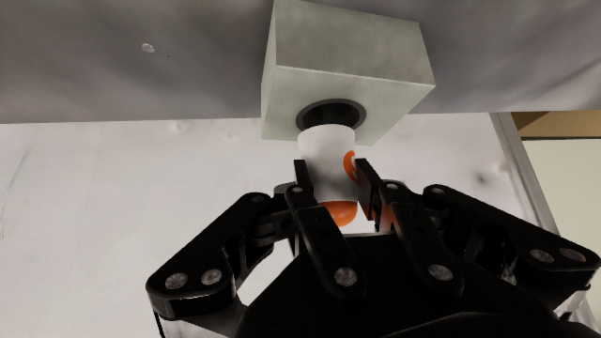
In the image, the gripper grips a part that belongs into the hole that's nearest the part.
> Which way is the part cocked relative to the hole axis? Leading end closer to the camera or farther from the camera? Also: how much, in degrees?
Closer, 3.8°

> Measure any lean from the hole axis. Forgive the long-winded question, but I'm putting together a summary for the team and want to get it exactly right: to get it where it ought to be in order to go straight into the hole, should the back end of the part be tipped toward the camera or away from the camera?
Toward

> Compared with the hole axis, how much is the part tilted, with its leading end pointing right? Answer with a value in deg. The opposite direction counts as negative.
0.3

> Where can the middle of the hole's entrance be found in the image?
(330, 119)

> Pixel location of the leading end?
(325, 137)

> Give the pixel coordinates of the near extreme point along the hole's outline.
(329, 103)

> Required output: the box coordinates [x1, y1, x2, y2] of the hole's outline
[301, 102, 359, 134]

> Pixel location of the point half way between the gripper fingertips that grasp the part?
(328, 173)

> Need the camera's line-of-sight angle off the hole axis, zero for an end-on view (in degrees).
58.8°

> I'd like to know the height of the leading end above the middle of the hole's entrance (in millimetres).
11.4 mm

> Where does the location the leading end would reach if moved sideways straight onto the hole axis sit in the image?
(332, 135)

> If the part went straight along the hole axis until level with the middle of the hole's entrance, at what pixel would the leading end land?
(324, 121)
